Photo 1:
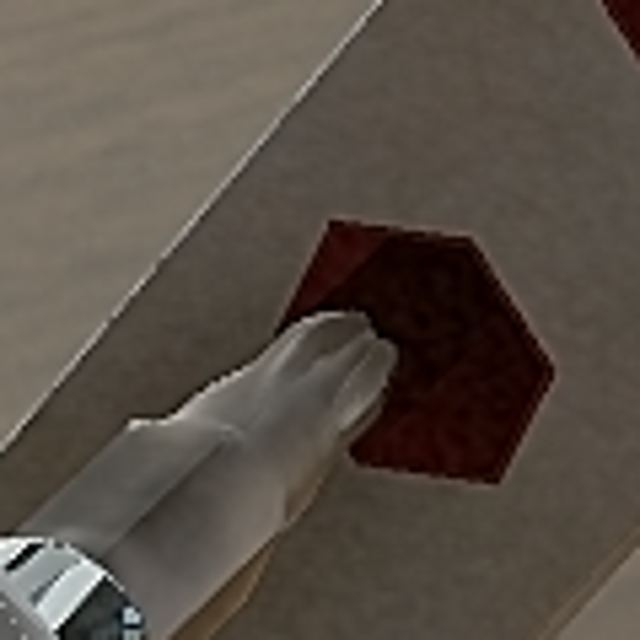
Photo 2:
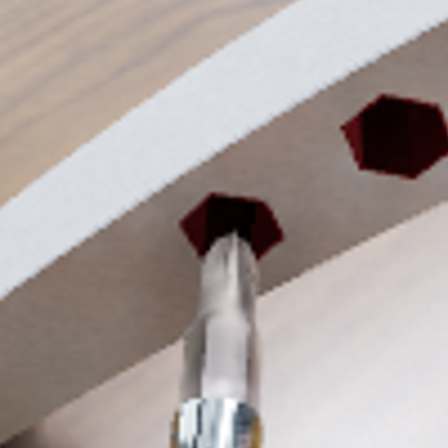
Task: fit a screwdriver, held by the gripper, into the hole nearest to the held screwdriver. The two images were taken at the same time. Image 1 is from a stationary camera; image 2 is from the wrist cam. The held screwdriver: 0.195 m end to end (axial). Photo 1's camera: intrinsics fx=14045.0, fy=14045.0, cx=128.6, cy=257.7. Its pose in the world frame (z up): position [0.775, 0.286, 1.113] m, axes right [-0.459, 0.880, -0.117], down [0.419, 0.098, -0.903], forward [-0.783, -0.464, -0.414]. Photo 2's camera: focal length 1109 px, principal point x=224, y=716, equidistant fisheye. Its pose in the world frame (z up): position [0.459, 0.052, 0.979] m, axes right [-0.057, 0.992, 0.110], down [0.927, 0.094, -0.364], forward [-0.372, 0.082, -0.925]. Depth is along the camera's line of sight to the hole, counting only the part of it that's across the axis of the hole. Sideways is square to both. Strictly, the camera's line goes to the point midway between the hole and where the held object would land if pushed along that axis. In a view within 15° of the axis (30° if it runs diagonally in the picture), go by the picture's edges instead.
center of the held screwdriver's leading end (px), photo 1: x=364, y=343
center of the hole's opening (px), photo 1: x=414, y=352
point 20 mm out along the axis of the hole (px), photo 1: x=164, y=591
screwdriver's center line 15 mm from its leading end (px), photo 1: x=175, y=523
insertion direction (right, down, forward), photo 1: [0.46, -0.42, 0.78]
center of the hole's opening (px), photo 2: x=232, y=230
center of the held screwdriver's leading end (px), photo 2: x=232, y=239
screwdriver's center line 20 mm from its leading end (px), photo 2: x=221, y=385
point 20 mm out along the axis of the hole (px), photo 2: x=221, y=369
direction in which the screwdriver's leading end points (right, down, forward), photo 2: [0.06, -0.93, 0.37]
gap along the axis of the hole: 3.7 mm
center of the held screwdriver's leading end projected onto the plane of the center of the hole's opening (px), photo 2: x=234, y=216
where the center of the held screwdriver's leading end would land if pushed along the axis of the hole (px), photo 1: x=409, y=301
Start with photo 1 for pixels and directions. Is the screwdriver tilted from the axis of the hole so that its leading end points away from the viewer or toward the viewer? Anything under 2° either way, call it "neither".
neither
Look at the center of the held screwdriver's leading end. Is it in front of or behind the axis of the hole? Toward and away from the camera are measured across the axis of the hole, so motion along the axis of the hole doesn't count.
in front
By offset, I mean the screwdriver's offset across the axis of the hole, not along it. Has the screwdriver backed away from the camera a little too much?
No
